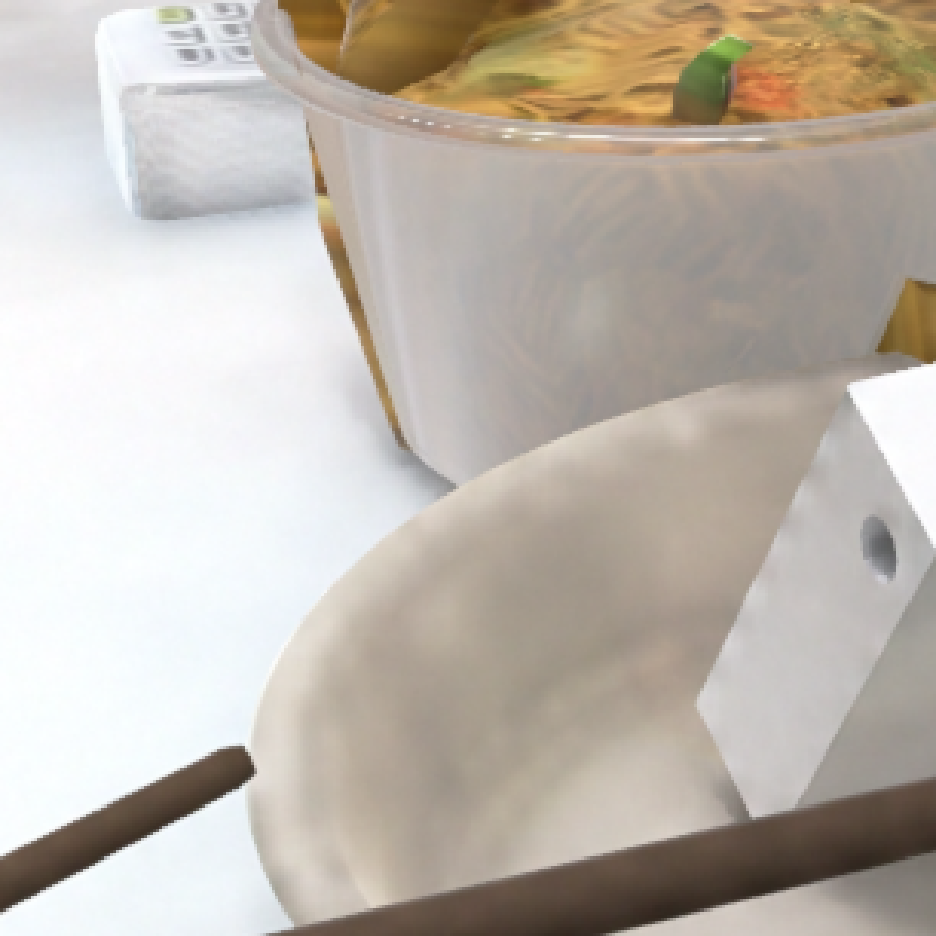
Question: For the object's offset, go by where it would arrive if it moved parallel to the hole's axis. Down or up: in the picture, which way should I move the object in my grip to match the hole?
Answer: up
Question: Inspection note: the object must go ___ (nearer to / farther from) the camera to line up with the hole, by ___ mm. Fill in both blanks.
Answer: Nearer to, 2.7 mm
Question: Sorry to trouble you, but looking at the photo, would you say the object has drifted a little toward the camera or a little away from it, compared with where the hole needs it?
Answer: away
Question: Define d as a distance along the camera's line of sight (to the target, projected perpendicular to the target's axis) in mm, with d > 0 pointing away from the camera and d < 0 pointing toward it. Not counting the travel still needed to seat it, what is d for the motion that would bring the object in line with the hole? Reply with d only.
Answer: -2.7
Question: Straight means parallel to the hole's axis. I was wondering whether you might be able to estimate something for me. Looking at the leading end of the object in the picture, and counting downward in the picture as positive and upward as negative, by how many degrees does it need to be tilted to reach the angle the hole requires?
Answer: +12°
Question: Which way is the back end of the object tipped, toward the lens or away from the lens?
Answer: Away from the lens
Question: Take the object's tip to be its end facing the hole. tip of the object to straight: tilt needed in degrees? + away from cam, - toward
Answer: +6°
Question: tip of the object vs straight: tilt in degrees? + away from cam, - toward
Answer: -6°
